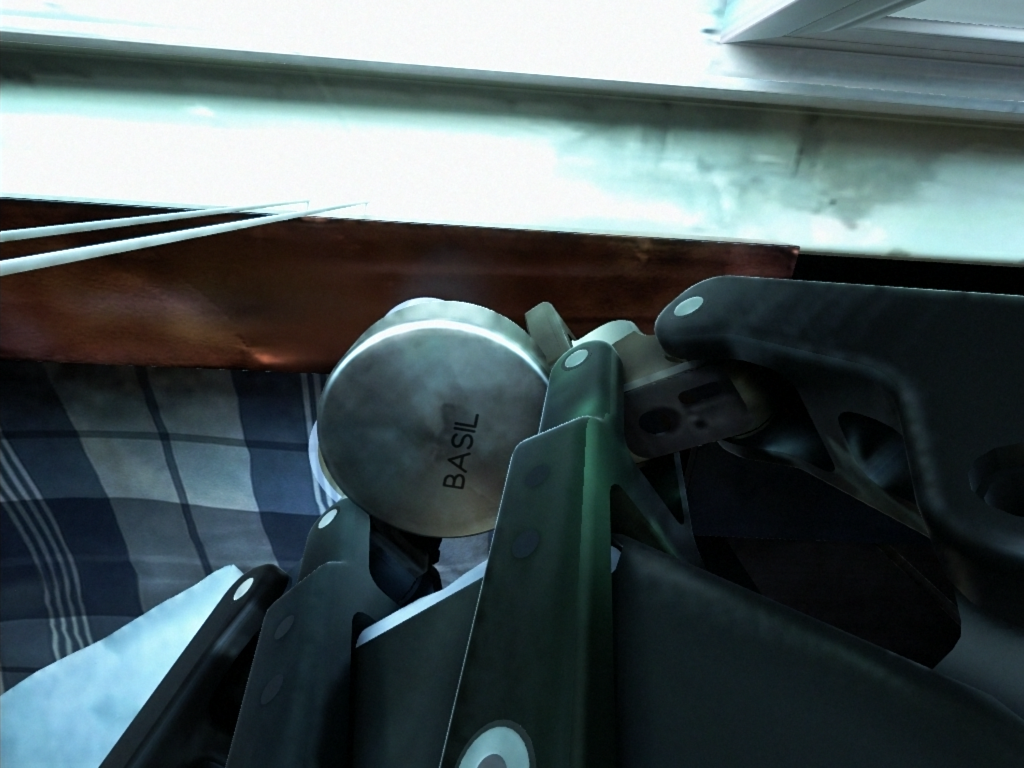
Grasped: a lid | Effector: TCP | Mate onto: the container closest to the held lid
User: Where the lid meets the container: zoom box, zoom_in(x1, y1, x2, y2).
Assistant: zoom_in(220, 90, 800, 670)
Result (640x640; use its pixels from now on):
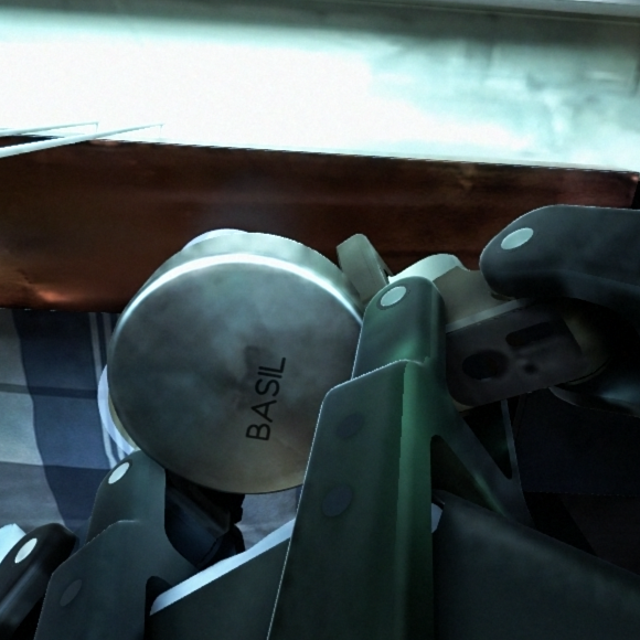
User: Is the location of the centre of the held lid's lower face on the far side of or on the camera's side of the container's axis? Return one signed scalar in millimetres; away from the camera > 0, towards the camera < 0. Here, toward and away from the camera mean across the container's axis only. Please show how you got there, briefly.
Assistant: Leading end at (253, 350), container at (185, 407)
Gap along the axis ≈ 15.7 mm
Pushed straight on, it lands at (259, 317)
Its miss has a component of 106.1 px towards the camera
Scale that way ≈ 4.09 px/mm
Offset = 106.1 / 4.09 = 25.9 mm
Answer: -25.9
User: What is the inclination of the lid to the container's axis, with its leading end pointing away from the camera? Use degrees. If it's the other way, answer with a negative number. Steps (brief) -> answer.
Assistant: If it were straight, the lid would be seen about 27° from end-on
It's seen about 27° from end-on
Its back end leans 27 - 27 = 0°
Answer: 0
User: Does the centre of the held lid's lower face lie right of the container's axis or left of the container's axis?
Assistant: right
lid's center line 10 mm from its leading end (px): (248, 377)
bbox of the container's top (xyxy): [99, 328, 271, 475]
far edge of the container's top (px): (166, 474)
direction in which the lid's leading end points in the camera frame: [-0.03, -0.40, 0.92]
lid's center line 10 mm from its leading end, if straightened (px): (248, 377)
